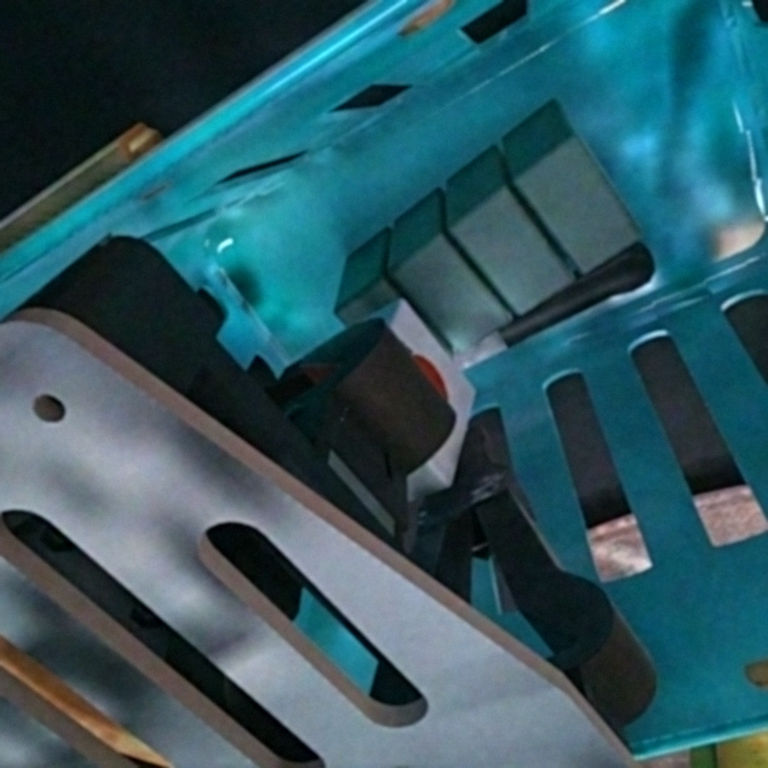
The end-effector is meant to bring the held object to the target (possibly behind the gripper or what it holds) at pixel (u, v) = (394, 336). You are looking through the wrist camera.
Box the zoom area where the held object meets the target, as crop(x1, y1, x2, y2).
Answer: crop(230, 160, 520, 450)
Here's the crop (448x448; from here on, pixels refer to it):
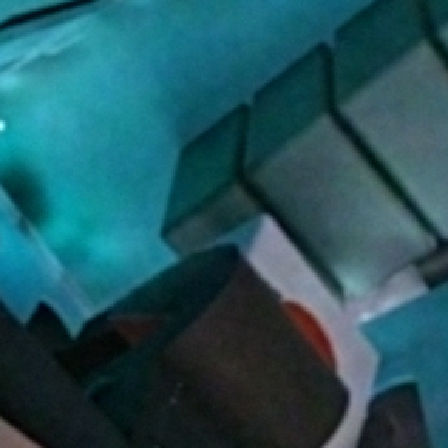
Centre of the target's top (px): (253, 272)
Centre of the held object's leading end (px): (281, 307)
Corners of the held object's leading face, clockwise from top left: (181, 259), (267, 209), (382, 355), (294, 395)
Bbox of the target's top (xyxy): [154, 179, 349, 357]
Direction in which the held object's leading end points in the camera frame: [0.25, -0.59, 0.77]
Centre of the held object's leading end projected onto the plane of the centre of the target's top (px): (284, 261)
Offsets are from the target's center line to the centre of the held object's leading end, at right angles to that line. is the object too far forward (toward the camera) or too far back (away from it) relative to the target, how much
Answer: too far forward, 3 mm
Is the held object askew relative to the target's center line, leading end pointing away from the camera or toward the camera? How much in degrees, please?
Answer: Toward, 3.2°
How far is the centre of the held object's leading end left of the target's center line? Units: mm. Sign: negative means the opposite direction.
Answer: -6
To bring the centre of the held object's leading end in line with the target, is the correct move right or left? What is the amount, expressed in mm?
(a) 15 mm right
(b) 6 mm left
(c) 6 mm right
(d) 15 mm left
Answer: b
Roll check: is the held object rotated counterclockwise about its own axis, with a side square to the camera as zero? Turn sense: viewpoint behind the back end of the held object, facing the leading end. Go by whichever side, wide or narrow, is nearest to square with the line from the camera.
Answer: No
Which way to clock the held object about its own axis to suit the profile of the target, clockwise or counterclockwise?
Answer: Counterclockwise
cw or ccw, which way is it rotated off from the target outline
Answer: cw
